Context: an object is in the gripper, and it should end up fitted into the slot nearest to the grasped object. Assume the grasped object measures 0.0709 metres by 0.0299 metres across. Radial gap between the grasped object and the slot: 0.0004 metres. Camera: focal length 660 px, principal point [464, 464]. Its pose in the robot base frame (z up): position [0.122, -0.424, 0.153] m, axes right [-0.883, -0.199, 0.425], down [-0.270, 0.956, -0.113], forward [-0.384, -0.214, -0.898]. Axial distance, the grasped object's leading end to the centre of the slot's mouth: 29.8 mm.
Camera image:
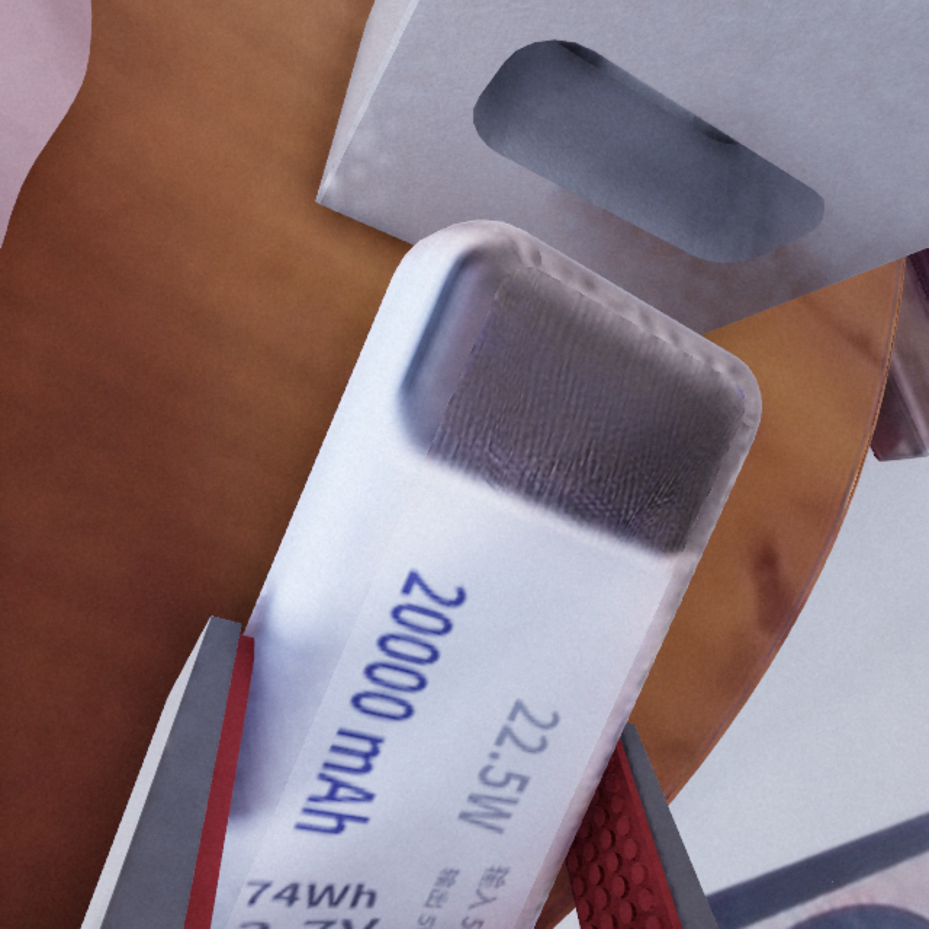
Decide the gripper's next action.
Tilt the object's tail end 14° right and 13° toward the camera, pivoting on its leading end. Move the object 4.1 mm right and 5.1 mm away from the camera. Then guide it straight in.
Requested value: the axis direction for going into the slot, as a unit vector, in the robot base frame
[0.00, -1.00, 0.00]
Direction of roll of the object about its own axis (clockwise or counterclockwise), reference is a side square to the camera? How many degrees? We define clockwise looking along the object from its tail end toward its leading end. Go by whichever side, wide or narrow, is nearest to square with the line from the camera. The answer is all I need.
clockwise, 29°
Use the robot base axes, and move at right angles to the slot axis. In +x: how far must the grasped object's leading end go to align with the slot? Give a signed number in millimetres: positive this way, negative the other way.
-6.3
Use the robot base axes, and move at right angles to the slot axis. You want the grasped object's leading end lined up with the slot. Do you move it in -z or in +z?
-z
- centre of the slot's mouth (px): [652, 172]
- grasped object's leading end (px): [609, 296]
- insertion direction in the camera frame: [0.20, -0.96, 0.21]
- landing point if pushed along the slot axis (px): [633, 152]
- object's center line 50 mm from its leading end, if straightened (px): [561, 577]
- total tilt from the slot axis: 19°
